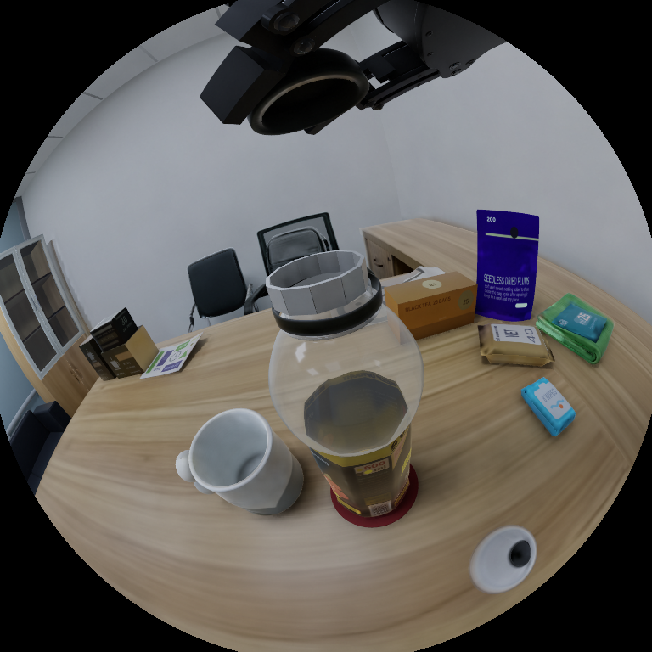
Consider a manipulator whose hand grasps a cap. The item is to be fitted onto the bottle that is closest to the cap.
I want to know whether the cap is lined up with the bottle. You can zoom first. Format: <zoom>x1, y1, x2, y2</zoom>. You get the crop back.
<zoom>130, 0, 510, 380</zoom>
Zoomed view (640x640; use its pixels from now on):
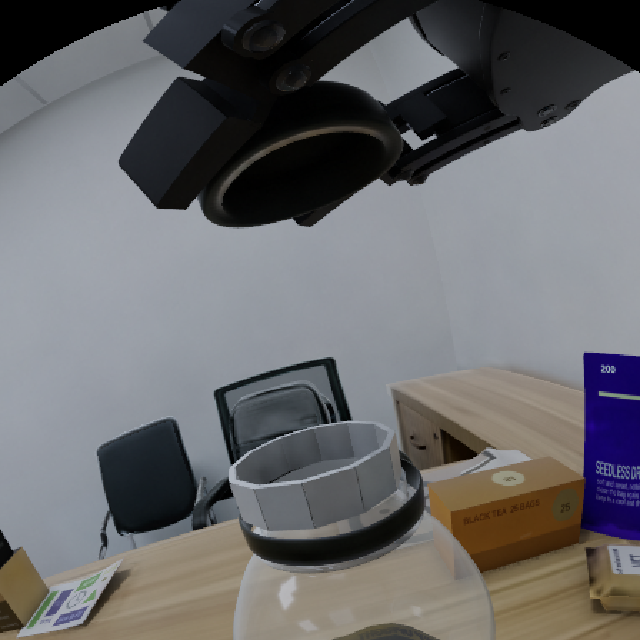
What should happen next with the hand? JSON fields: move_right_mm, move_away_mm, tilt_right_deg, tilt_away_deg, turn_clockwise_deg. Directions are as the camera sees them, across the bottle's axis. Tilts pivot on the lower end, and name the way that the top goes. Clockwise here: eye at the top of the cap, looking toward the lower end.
{"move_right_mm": -12.7, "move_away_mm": -4.4, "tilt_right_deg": 9, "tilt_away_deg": -5, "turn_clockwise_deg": 0}
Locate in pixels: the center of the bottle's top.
(309, 448)
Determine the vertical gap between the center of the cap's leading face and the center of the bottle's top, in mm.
55.8
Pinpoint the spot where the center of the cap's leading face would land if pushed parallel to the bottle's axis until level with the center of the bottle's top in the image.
(367, 429)
